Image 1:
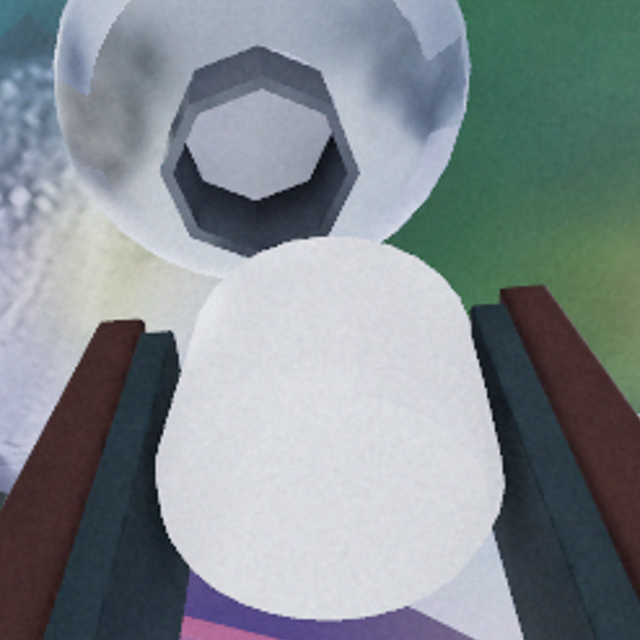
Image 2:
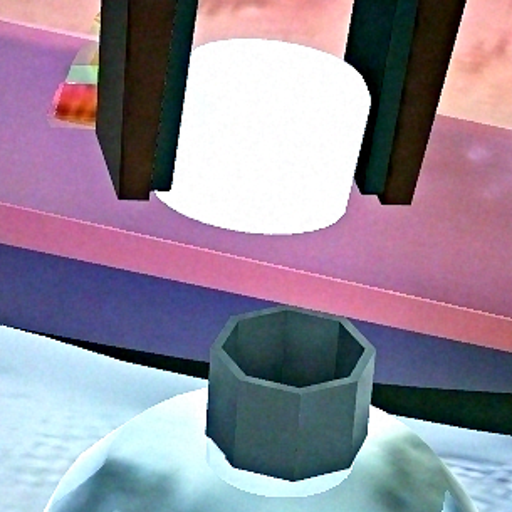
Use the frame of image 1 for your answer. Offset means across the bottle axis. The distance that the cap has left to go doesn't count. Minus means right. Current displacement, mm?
-4.5 mm
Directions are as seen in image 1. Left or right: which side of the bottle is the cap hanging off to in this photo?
right
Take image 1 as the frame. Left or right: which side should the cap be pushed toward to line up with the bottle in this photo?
left
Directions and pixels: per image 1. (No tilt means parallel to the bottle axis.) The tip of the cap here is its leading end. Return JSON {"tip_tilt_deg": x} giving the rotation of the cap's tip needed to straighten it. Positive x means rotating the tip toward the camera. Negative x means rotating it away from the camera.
{"tip_tilt_deg": -5}
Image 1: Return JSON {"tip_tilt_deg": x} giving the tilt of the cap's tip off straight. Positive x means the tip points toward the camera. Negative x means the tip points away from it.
{"tip_tilt_deg": 5}
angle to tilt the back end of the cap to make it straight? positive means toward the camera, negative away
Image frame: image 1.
+5°
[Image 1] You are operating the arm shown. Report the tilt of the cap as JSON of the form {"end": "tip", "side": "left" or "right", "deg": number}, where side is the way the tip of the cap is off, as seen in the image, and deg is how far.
{"end": "tip", "side": "right", "deg": 5}
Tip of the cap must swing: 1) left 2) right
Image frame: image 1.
1
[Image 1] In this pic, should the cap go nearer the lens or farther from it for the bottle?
Nearer
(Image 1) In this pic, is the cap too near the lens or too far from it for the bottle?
Too far
